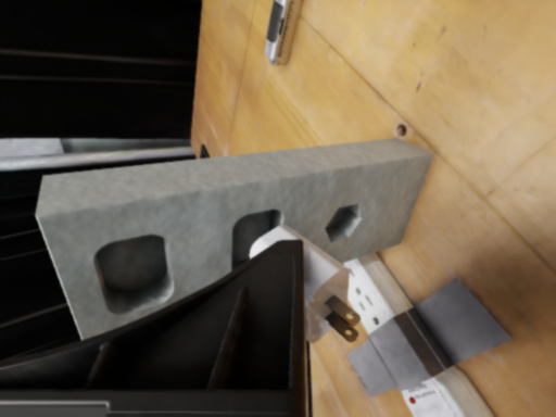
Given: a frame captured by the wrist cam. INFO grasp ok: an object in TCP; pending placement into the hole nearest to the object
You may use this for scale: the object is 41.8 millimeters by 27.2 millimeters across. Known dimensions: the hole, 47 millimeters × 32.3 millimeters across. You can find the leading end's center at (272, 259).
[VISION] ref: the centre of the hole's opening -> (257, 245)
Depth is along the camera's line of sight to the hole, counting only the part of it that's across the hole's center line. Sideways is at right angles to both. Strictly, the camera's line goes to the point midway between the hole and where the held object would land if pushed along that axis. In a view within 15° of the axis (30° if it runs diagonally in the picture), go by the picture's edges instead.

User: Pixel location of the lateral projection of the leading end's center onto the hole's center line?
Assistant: (270, 262)

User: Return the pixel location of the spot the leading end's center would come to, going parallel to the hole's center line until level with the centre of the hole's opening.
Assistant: (260, 242)

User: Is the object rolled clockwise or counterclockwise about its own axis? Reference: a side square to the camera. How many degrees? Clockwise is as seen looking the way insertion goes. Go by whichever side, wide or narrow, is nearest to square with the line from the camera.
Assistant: 26° clockwise

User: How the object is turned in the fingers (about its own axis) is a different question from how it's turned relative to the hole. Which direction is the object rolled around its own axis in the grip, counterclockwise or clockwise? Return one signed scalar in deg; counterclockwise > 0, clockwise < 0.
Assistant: -1

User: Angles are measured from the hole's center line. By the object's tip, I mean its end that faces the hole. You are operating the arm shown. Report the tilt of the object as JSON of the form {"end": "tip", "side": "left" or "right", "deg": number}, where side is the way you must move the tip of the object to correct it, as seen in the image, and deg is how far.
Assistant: {"end": "tip", "side": "right", "deg": 10}

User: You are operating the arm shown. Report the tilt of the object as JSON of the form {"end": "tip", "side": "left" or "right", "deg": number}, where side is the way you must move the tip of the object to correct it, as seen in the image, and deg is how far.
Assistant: {"end": "tip", "side": "right", "deg": 10}

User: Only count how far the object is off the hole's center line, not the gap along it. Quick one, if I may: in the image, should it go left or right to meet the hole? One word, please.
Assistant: left

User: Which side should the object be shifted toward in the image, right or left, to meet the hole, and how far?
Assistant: Left, 2.1 mm

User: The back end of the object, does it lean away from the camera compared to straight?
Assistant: Yes

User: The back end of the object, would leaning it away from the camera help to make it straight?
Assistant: No

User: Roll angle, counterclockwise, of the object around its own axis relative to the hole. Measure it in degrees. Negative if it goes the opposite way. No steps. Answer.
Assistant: 13

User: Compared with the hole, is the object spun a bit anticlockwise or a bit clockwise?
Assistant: anticlockwise
